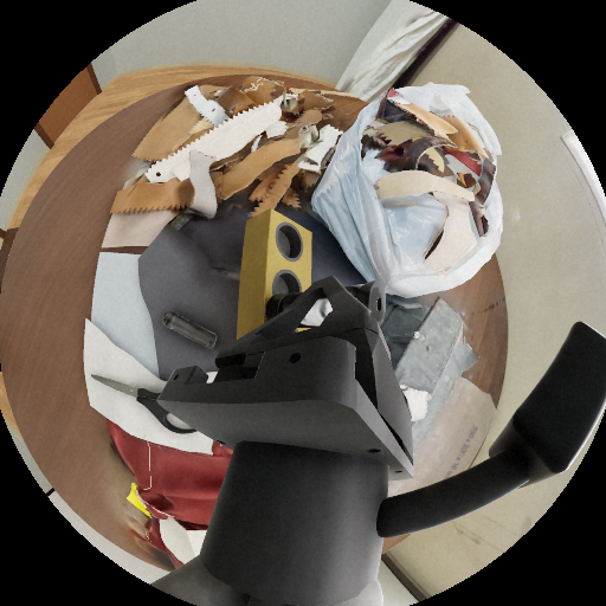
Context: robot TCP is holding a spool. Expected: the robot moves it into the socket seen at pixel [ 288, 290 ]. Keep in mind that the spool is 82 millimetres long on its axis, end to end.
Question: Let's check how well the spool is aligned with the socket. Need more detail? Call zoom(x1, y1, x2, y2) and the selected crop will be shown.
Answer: zoom(180, 220, 390, 430)
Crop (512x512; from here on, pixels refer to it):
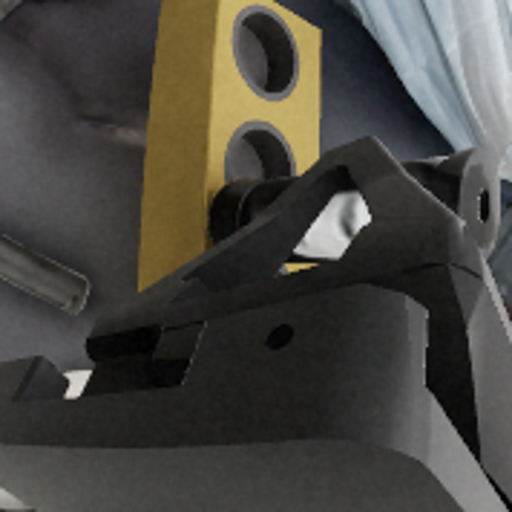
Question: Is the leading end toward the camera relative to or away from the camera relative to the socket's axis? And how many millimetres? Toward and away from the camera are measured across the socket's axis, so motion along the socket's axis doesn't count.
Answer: toward, 18 mm
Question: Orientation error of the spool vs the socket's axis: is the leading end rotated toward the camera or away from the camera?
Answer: away
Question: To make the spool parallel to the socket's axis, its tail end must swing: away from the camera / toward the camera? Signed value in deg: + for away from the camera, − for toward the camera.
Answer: 4
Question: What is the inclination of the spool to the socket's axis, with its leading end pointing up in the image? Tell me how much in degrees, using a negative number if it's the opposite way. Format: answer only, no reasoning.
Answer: 0
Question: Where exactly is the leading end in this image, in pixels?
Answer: (241, 223)
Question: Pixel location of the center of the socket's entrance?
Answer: (263, 172)
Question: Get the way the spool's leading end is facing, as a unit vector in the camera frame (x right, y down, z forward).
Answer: [-0.74, 0.07, 0.67]
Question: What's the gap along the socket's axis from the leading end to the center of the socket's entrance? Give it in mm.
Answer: 4 mm
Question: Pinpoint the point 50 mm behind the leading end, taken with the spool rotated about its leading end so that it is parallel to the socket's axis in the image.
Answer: (378, 213)
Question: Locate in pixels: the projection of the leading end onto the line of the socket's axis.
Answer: (271, 171)
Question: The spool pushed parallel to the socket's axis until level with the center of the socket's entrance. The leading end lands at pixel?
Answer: (232, 223)
